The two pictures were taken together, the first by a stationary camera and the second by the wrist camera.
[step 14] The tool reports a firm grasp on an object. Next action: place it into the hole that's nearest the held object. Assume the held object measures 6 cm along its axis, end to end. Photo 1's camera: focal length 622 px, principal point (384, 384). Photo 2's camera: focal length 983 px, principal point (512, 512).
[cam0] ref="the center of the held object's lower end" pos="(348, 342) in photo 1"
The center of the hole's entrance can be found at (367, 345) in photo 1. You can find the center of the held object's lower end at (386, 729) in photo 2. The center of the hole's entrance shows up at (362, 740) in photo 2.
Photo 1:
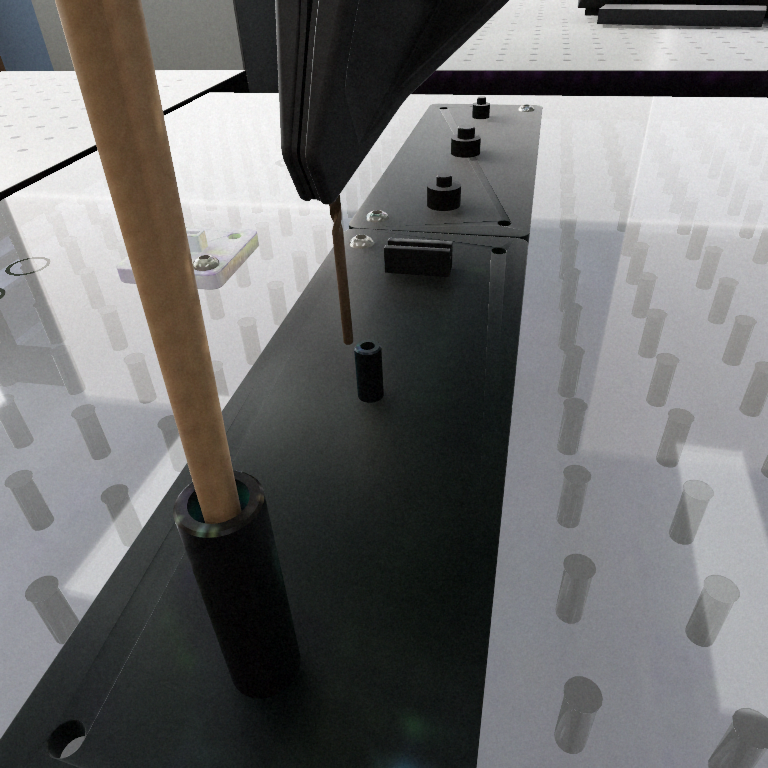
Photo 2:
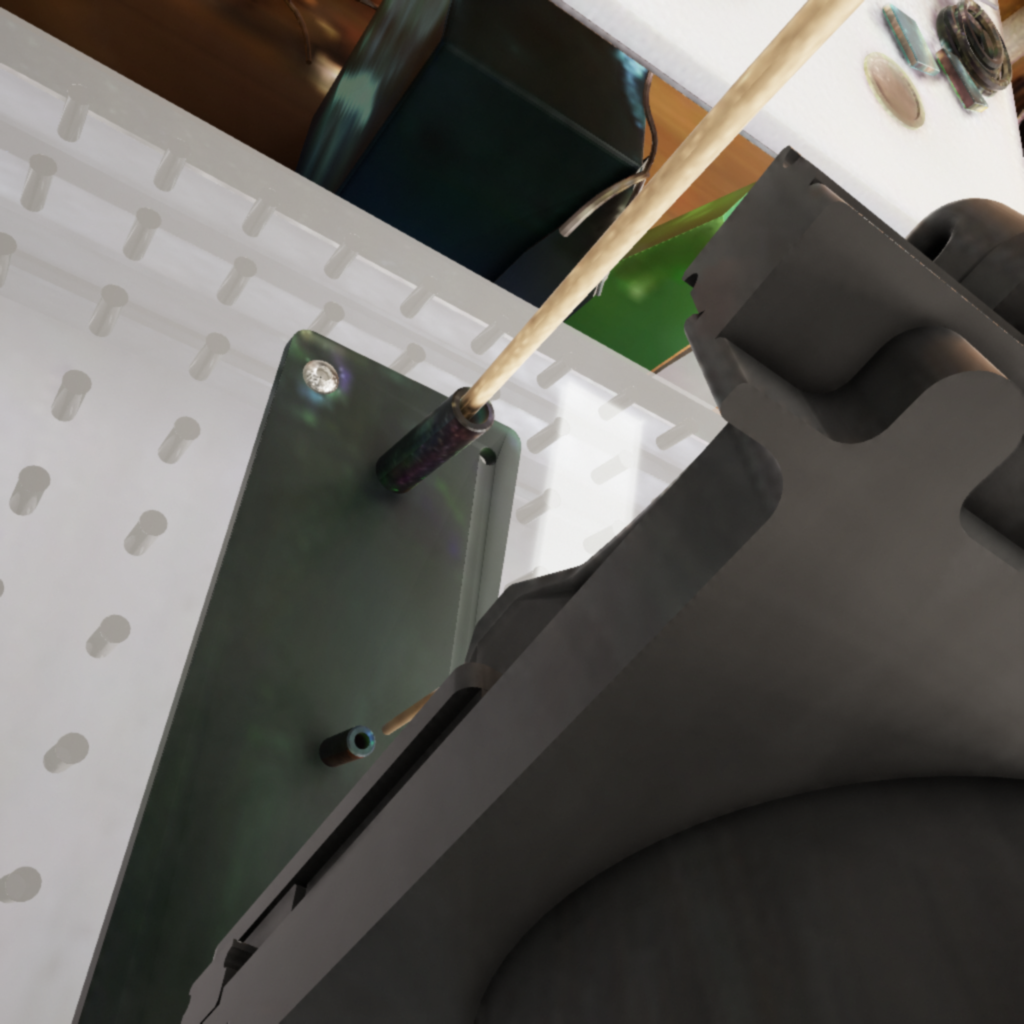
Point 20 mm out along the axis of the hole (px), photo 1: (362, 268)
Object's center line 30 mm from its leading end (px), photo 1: (337, 225)
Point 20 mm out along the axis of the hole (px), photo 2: (407, 723)
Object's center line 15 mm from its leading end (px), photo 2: (420, 707)
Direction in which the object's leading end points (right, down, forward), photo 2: [-0.53, 0.45, 0.71]
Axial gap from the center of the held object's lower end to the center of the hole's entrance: 3 mm
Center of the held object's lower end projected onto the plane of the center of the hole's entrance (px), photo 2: (380, 732)
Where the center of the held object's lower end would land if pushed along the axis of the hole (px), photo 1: (349, 351)
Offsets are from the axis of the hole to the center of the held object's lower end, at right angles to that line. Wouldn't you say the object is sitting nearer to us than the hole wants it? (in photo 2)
No
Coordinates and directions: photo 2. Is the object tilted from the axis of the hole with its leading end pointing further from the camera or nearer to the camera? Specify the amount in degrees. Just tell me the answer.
Nearer, 2°
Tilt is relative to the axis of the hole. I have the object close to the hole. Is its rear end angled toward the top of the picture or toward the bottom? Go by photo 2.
Top
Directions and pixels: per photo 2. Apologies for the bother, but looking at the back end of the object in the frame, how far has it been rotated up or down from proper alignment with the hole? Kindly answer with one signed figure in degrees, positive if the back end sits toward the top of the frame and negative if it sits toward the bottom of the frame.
+6°
